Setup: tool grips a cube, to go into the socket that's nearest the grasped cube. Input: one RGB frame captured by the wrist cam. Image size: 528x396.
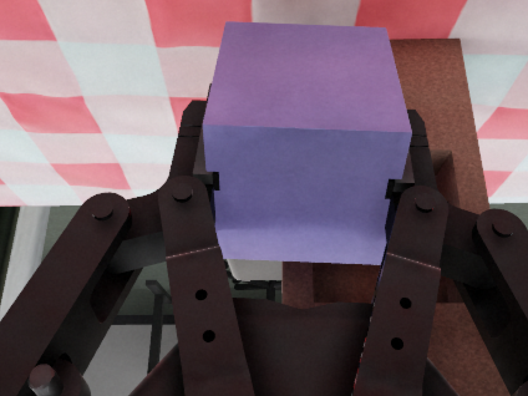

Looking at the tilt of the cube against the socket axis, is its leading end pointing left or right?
Right
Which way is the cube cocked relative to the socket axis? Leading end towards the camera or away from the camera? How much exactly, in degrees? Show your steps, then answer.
Leading end at [297, 199]
50 mm back along its center line: [306, 72]
If it were straight, that would be at [302, 129]
The difference has a component of 64.6 px away from the camera
At about 3.27 px/mm, that's 64.6 / 3.27 = 19.8 mm
Its rear end leans asin(19.8 / 50) = 23° that way, so its leading end points towards the camera
=> Towards, 23°
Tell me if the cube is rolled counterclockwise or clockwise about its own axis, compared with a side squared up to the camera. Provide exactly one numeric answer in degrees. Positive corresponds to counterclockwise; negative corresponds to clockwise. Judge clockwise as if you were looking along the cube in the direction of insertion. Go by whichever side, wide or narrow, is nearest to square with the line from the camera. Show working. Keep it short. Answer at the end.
Across its leading end, its midline runs from [222, 196] to [373, 202]
Square to the camera, that would run from [222, 194] to [373, 205]
So it's rolled about 3° counterclockwise
=> +3
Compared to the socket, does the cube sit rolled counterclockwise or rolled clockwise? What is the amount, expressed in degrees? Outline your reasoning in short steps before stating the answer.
Across its leading end, its midline runs from [222, 196] to [373, 202]
Matched to the socket, that would run from [221, 198] to [373, 200]
So it's rolled about 2° clockwise
=> Clockwise, 2°
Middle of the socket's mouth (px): [387, 221]
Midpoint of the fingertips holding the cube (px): [302, 118]
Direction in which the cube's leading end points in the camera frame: [-0.04, 0.78, 0.63]
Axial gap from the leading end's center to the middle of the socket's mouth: 14.6 mm
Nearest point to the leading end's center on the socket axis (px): [394, 207]
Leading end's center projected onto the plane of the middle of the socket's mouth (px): [296, 214]
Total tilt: 24°
